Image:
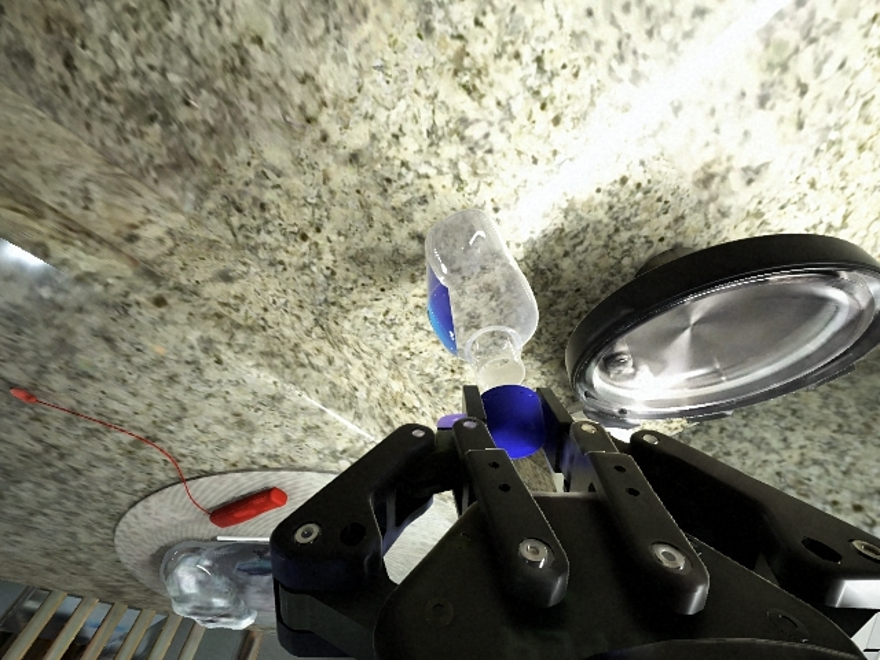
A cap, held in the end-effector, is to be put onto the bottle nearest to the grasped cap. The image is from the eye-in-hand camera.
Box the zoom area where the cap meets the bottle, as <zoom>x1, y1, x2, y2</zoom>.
<zoom>430, 330, 570, 470</zoom>
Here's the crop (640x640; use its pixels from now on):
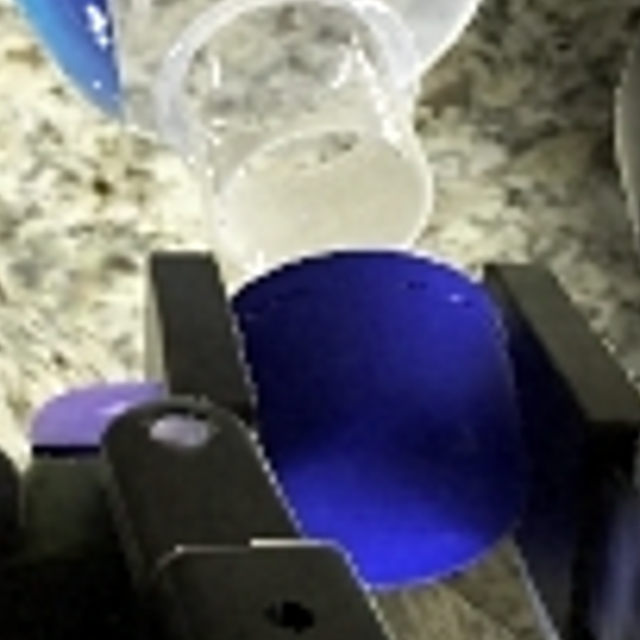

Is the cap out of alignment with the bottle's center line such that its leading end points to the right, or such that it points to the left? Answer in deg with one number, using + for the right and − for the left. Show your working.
Leading end at (351, 344)
10 mm back along its center line: (364, 428)
If it were straight, that would be at (373, 422)
The difference has a component of 10.2 px to the left
At about 10.44 px/mm, that's 10.2 / 10.44 = 1.0 mm
Its tail end leans asin(1.0 / 10) = 6° that way, so its leading end points to the right
Answer: 6

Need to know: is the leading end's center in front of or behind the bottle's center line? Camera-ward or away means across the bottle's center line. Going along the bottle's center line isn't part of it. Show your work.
Leading end at (351, 344), bottle at (319, 207)
Gap along the axis ≈ 18.0 mm
Pushed straight on, it lands at (317, 222)
Its miss has a component of 13.4 px away from the viewer
Scale that way ≈ 6.54 px/mm
Offset = 13.4 / 6.54 = 2.0 mm
Answer: Behind

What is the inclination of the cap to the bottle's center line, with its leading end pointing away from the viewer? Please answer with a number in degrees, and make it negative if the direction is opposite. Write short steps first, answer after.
Leading end at (351, 344)
10 mm back along its center line: (364, 428)
If it were straight, that would be at (373, 422)
The difference has a component of 4.2 px away from the viewer
At about 6.7 px/mm, that's 4.2 / 6.7 = 0.6 mm
Its tail end leans asin(0.6 / 10) = 3° that way, so its leading end points toward the viewer
Answer: -3
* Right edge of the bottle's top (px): (433, 178)
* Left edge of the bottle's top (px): (207, 236)
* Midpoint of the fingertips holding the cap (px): (337, 345)
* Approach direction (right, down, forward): [-0.05, -0.57, 0.82]
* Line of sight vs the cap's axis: 53 deg
